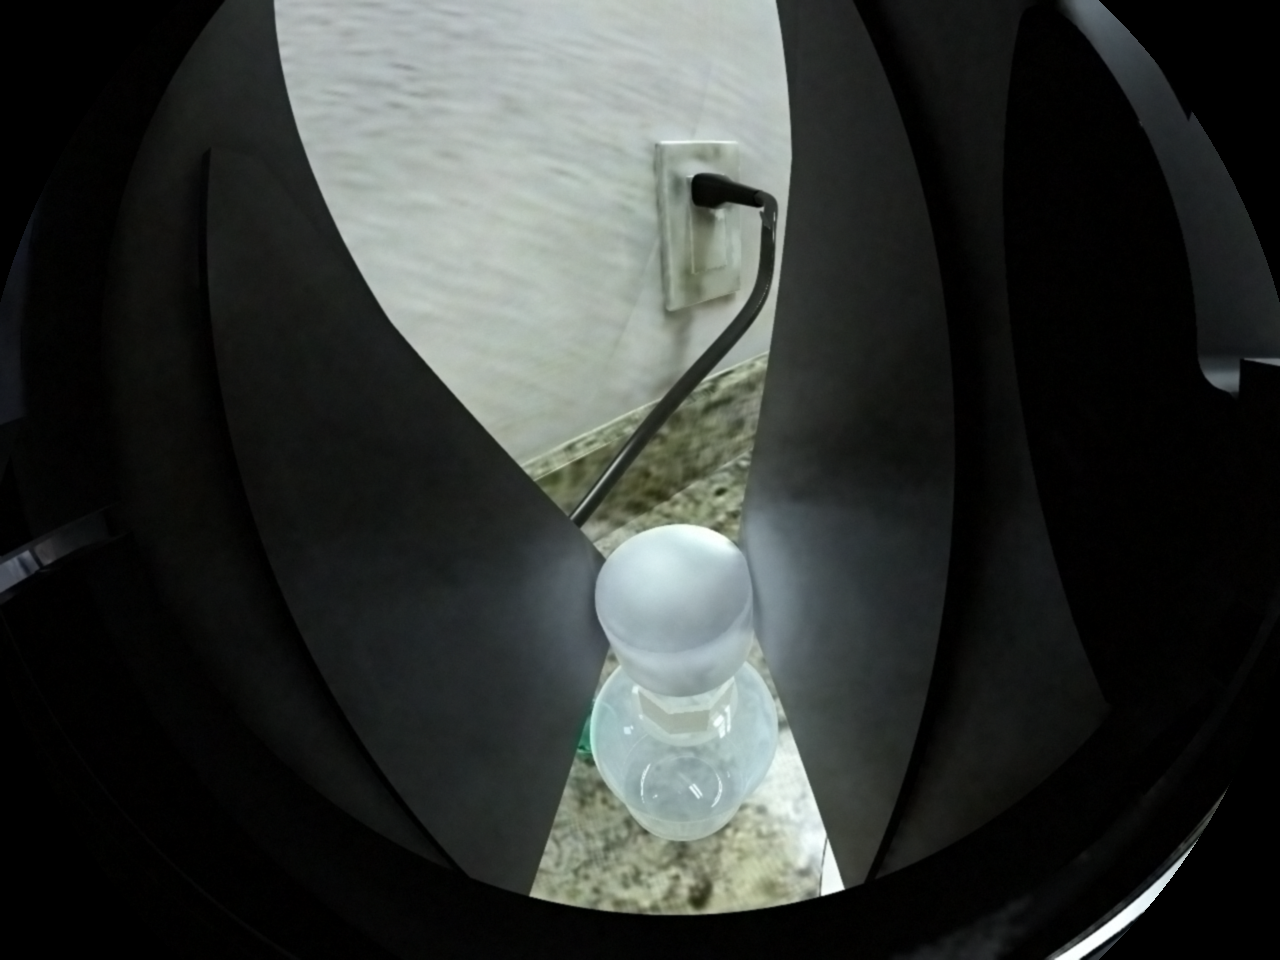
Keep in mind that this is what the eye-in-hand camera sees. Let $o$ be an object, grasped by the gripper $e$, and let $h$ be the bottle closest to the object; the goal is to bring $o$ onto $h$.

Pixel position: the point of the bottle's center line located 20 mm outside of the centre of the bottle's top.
(684, 624)
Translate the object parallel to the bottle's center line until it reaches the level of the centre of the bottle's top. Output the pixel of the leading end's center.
(683, 662)
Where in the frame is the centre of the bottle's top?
(684, 668)
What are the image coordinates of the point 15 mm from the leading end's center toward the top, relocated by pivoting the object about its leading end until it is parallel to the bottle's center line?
(682, 591)
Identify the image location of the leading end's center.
(683, 632)
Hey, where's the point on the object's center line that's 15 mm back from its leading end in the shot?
(673, 593)
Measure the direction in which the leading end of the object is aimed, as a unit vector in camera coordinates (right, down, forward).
[0.19, 0.74, 0.65]
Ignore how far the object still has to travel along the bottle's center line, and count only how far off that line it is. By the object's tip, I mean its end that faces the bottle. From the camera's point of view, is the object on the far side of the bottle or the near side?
The far side
